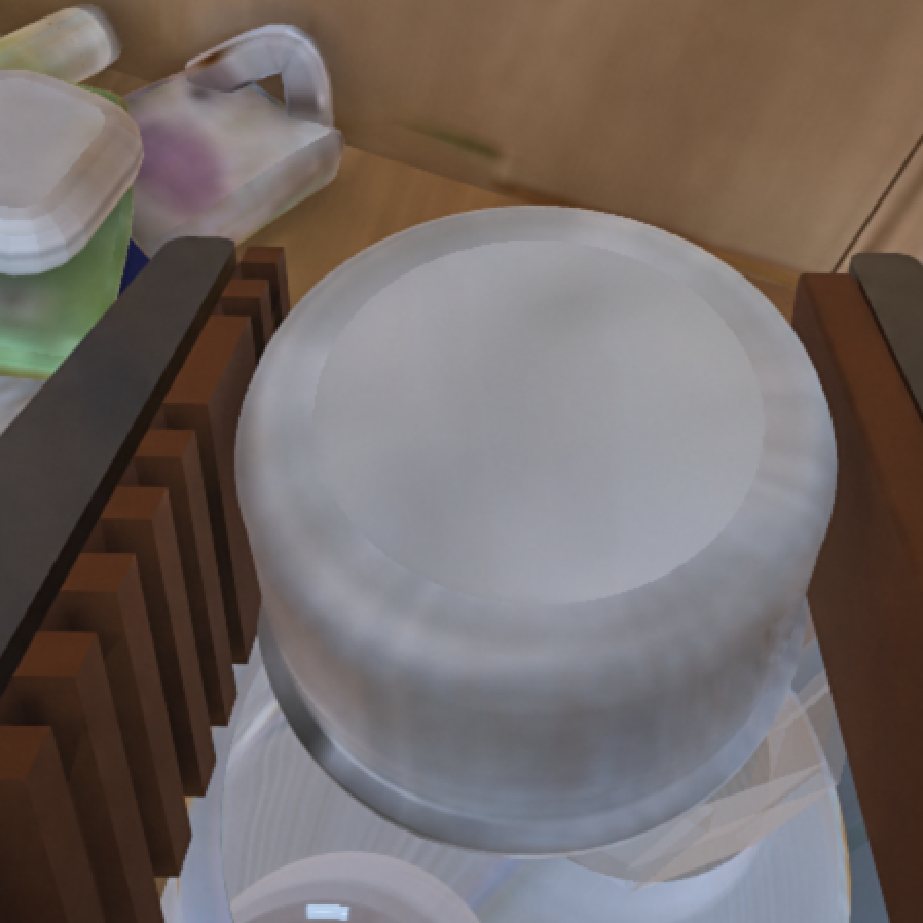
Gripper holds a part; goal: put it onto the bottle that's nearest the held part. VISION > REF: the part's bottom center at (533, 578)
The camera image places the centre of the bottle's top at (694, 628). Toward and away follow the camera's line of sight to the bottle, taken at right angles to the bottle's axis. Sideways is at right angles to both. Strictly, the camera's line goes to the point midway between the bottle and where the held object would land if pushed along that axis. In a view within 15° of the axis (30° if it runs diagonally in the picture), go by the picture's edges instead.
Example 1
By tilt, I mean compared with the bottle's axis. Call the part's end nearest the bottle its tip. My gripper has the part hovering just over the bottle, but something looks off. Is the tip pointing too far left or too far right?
Too far right.
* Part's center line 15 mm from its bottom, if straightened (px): (617, 434)
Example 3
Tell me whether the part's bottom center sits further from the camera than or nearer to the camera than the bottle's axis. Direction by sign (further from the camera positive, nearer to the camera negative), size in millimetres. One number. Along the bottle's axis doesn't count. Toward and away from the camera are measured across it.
-7.9
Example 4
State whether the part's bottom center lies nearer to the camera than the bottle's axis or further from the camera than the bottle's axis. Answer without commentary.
Nearer
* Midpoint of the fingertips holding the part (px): (542, 364)
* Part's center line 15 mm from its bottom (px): (539, 424)
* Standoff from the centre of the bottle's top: 6.1 mm
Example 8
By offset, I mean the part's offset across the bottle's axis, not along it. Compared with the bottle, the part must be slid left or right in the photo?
Right
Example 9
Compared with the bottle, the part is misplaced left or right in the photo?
Left
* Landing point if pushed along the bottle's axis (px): (507, 624)
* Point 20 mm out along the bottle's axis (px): (836, 461)
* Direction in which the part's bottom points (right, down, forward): [-0.05, 0.65, 0.76]
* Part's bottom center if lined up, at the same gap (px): (731, 585)
